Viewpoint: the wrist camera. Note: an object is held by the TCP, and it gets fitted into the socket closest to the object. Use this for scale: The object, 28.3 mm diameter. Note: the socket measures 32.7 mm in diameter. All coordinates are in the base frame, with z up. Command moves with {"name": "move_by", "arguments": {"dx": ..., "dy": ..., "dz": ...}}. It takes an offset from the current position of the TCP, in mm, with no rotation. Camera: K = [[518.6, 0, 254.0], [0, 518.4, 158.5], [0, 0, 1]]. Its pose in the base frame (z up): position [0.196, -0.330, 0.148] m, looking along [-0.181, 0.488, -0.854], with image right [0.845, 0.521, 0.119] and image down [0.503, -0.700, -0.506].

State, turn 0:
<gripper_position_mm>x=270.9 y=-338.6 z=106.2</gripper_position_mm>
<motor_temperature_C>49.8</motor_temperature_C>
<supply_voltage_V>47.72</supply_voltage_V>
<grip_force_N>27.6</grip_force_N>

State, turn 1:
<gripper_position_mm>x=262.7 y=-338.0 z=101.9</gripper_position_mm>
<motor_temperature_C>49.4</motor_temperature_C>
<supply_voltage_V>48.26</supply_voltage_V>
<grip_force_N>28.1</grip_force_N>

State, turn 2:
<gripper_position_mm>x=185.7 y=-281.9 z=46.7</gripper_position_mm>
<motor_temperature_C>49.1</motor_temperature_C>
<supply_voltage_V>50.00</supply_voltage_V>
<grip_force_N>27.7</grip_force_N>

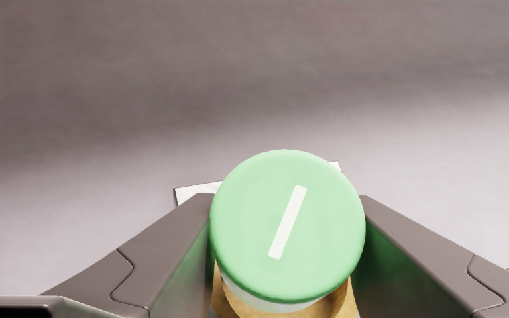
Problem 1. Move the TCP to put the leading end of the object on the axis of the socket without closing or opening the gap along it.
{"name": "move_by", "arguments": {"dx": 3.8, "dy": 2.1, "dz": 0.0}}
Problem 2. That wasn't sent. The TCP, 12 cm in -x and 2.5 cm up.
{"name": "move_by", "arguments": {"dx": -120.0, "dy": 0.0, "dz": 25.0}}
